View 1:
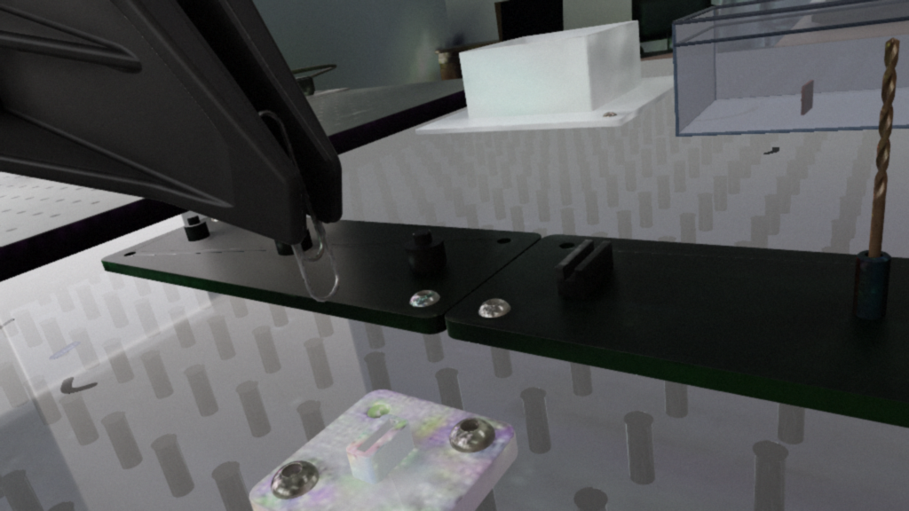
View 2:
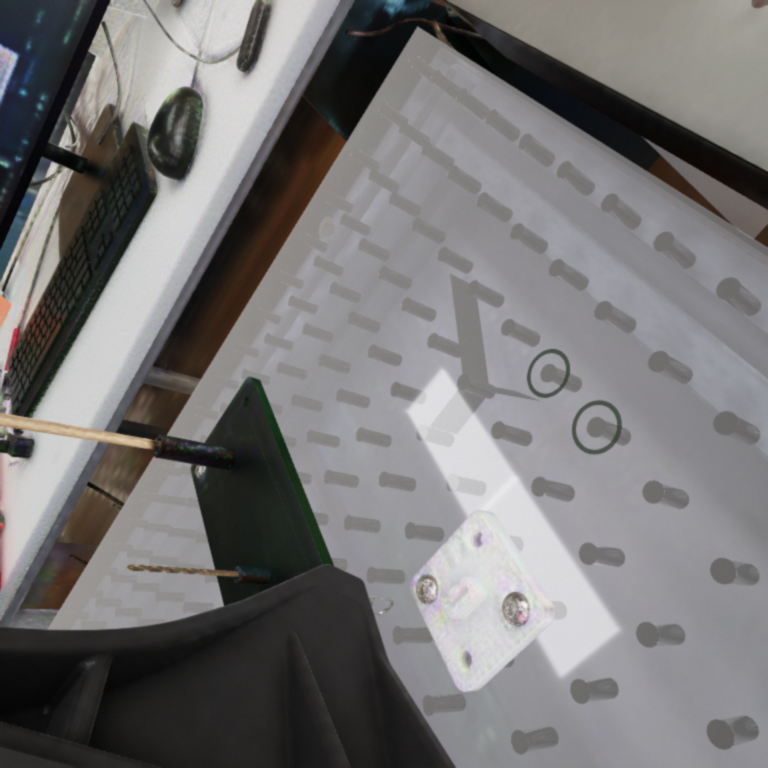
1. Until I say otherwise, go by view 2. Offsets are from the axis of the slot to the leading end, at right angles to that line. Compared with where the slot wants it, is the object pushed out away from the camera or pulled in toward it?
Pulled in

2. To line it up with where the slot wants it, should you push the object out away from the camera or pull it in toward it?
Push out

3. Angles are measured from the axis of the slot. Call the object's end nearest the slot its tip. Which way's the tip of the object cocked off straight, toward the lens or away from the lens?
Away

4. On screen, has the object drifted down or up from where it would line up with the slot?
Down
